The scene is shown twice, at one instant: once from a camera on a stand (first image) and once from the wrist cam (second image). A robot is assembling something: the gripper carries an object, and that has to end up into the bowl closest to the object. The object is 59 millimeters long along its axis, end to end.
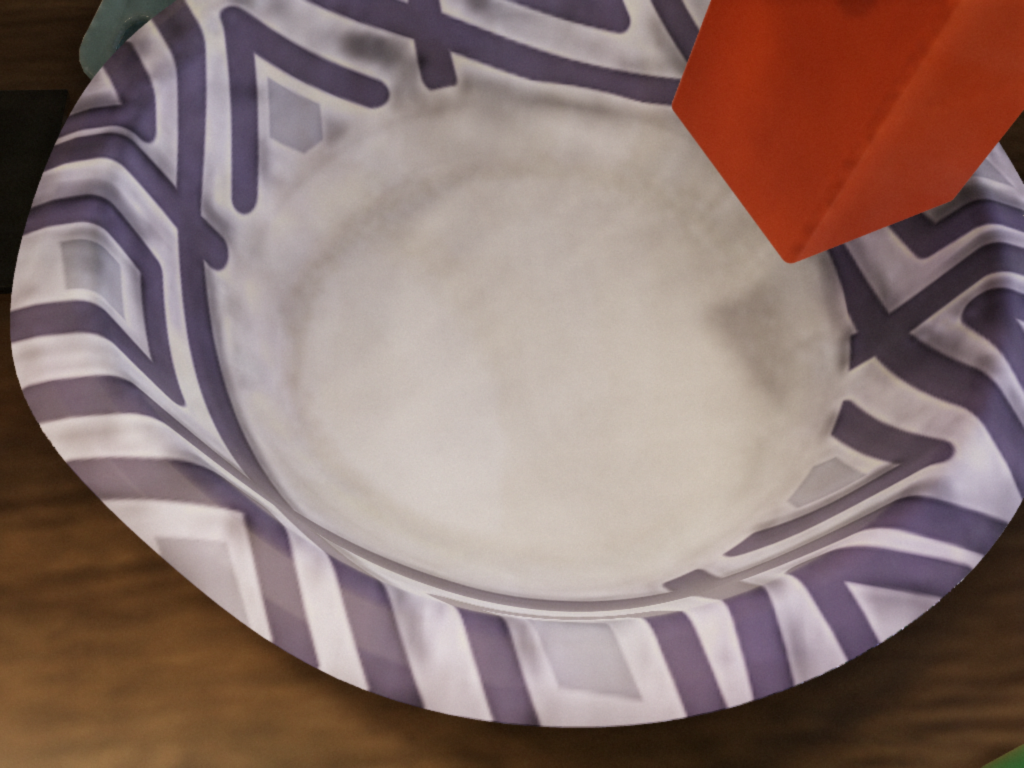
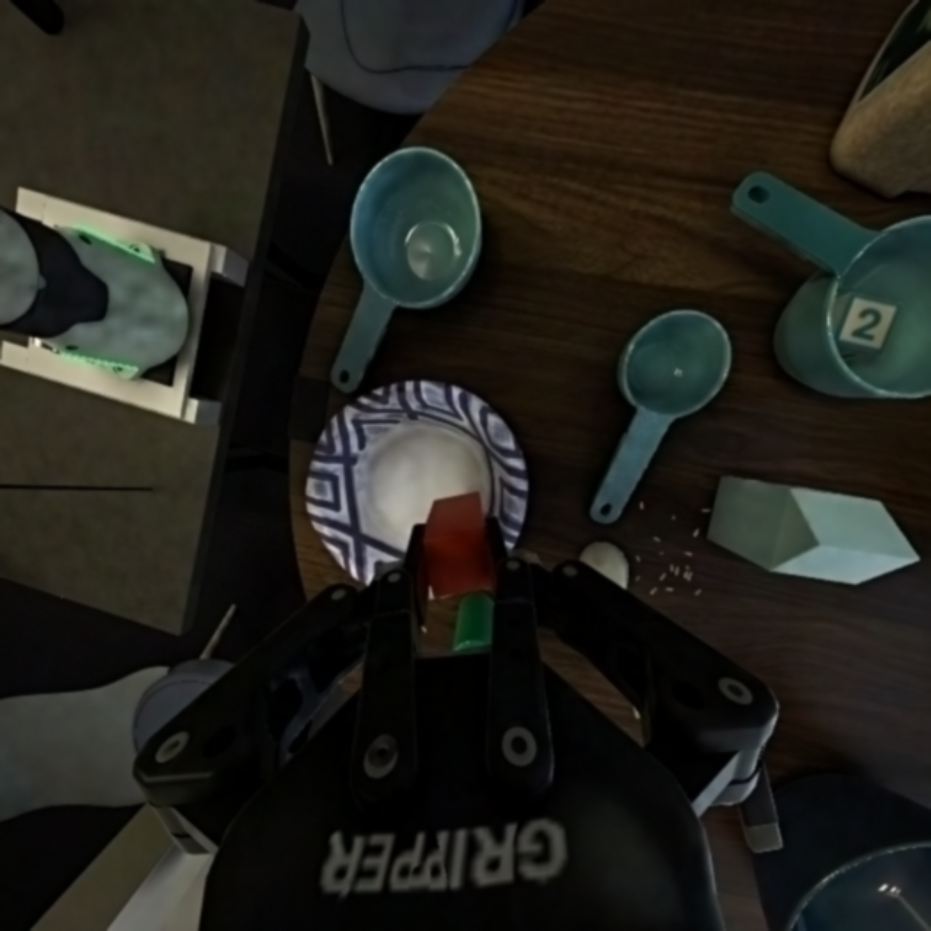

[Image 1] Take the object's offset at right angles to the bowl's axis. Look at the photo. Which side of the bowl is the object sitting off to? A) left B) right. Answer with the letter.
B

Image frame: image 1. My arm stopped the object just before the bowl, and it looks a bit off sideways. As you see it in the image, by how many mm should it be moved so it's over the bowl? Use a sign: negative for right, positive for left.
+33.2 mm

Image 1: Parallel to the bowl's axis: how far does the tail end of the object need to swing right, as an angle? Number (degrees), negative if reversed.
-5.2

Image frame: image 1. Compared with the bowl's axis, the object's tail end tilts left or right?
right

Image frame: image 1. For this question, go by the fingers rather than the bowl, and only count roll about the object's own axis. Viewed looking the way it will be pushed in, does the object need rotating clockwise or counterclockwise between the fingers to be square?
clockwise

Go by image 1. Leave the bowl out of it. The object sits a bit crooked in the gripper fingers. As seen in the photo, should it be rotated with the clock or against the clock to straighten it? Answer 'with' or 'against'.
with

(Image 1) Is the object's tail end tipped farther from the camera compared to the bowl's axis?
no

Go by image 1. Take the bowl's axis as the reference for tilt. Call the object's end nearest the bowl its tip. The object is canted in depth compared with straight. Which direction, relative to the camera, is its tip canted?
Away from the camera
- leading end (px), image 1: [809, 155]
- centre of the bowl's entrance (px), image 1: [555, 200]
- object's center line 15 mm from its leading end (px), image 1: [854, 75]
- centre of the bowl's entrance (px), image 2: [414, 495]
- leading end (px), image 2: [461, 517]
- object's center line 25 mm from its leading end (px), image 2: [460, 533]
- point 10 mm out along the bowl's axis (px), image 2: [411, 498]
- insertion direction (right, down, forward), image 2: [0.06, -0.11, 0.99]
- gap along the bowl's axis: 12.8 mm
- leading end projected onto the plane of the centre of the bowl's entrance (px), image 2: [462, 512]
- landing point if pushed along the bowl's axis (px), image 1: [784, 217]

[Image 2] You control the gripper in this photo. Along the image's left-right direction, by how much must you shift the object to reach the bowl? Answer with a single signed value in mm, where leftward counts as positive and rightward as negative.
+32.3 mm

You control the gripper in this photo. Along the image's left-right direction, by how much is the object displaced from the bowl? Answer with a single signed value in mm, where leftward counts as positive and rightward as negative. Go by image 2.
-32.3 mm

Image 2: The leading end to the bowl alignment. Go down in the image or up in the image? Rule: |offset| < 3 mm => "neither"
up
